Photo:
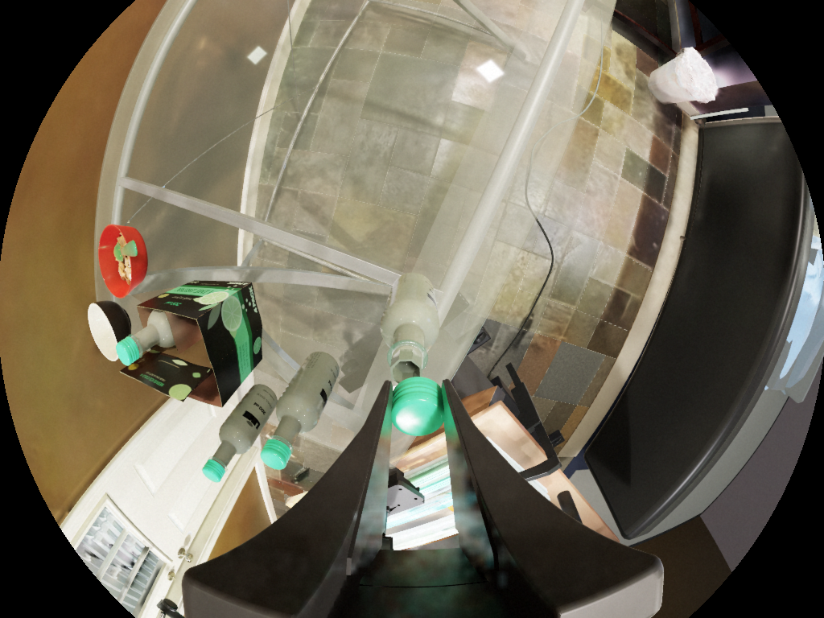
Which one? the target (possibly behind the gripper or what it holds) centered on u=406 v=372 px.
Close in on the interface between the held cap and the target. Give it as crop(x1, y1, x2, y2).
crop(350, 320, 490, 460)
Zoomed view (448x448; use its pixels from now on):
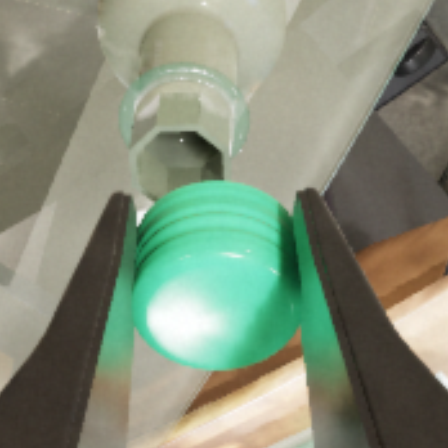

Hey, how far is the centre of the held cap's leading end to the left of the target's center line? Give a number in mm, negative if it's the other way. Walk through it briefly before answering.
Leading end at [216, 245], target at [180, 168]
Gap along the axis ≈ 29.8 mm
Pushed straight on, it lands at [218, 146]
Its miss has a component of 36.7 px to the right
Scale that way ≈ 5.39 px/mm
Offset = 36.7 / 5.39 = 6.8 mm
Answer: -6.8

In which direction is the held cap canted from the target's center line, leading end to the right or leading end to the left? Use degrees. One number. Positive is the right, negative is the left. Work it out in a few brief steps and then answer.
Leading end at [216, 245]
10 mm back along its center line: [217, 287]
If it were straight, that would be at [216, 286]
The difference has a component of 1.4 px to the right
At about 6.79 px/mm, that's 1.4 / 6.79 = 0.2 mm
Its back end leans asin(0.2 / 10) = 1° that way, so its leading end points to the left
Answer: -1

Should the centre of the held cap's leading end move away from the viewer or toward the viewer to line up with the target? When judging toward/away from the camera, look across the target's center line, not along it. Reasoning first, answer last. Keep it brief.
Leading end at [216, 245], target at [180, 168]
Gap along the axis ≈ 29.8 mm
Pushed straight on, it lands at [218, 146]
Its miss has a component of 23.5 px toward the viewer
Scale that way ≈ 4.51 px/mm
Offset = 23.5 / 4.51 = 5.2 mm
Answer: Away

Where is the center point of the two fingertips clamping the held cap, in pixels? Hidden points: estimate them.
[208, 201]

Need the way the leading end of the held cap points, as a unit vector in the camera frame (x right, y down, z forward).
[0.01, -0.37, 0.93]

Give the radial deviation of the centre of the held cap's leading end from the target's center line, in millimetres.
8.6 mm
